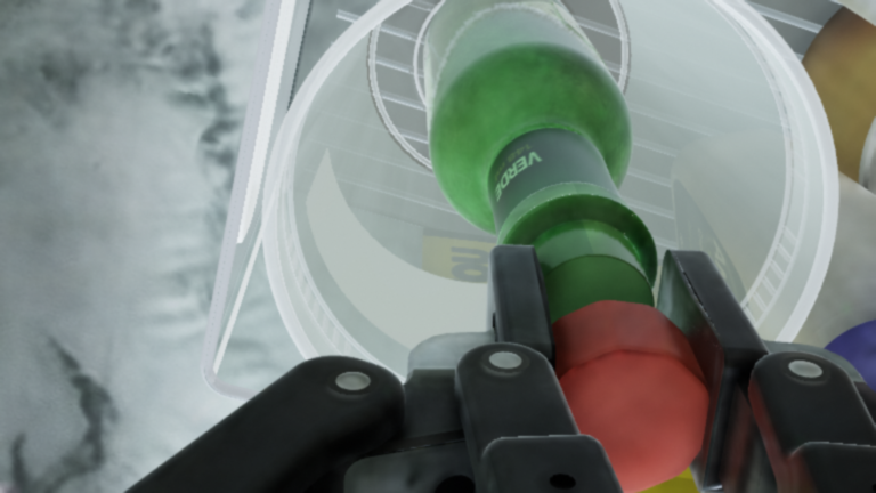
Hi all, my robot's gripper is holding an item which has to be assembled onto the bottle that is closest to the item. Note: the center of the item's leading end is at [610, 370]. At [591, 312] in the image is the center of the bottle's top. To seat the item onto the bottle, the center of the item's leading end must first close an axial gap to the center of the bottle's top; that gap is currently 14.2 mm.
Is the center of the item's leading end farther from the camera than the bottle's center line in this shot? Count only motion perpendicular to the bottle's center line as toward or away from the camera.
Yes

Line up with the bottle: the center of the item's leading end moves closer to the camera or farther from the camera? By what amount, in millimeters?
Closer, 2.1 mm

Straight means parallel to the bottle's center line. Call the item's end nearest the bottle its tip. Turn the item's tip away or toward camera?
toward

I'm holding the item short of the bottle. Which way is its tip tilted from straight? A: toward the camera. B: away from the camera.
B

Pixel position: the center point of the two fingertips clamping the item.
[591, 299]

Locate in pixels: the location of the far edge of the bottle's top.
[608, 365]

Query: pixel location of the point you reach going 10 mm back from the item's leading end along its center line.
[621, 406]

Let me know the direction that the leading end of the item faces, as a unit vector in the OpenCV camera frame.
[-0.01, -0.40, 0.92]

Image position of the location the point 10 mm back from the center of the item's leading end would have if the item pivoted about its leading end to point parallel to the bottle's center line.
[622, 408]

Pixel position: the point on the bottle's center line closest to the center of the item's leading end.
[606, 358]

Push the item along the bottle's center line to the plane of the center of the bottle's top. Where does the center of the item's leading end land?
[594, 323]
